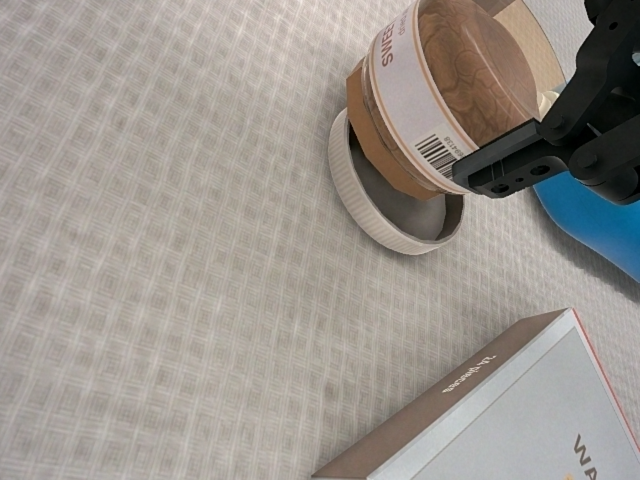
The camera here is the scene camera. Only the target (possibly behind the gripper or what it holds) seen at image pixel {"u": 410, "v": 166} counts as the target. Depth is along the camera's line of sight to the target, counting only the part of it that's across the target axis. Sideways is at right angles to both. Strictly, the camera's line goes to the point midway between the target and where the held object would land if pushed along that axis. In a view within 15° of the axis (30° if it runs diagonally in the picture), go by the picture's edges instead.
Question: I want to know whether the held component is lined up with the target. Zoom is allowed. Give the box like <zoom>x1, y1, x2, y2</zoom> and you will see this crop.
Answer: <zoom>200, 0, 540, 340</zoom>
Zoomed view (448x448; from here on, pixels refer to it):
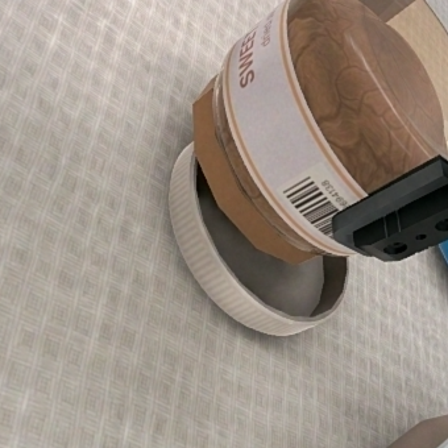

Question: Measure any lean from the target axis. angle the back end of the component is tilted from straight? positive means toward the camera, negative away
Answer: -2°

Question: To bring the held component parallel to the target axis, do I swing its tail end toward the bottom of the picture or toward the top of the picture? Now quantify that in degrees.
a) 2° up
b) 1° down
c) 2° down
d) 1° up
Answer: a

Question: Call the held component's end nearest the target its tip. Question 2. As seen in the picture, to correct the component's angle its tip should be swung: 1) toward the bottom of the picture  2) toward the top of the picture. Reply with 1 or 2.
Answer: 1

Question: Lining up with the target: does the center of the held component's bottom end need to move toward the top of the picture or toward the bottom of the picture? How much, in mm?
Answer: Down, 17.1 mm

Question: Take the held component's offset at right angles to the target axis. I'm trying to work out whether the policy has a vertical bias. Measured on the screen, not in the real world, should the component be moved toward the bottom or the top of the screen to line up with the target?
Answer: Bottom

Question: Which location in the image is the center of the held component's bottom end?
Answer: (268, 168)

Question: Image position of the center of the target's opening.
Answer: (277, 218)

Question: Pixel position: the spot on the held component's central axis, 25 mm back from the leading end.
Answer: (323, 133)

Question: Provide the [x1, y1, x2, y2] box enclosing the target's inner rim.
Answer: [196, 126, 346, 317]

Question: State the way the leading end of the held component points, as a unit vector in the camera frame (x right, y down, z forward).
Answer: [-0.62, 0.31, 0.72]

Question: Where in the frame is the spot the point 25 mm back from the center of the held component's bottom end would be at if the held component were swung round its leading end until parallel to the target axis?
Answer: (321, 131)

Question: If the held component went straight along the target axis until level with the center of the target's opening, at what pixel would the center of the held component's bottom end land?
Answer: (259, 175)
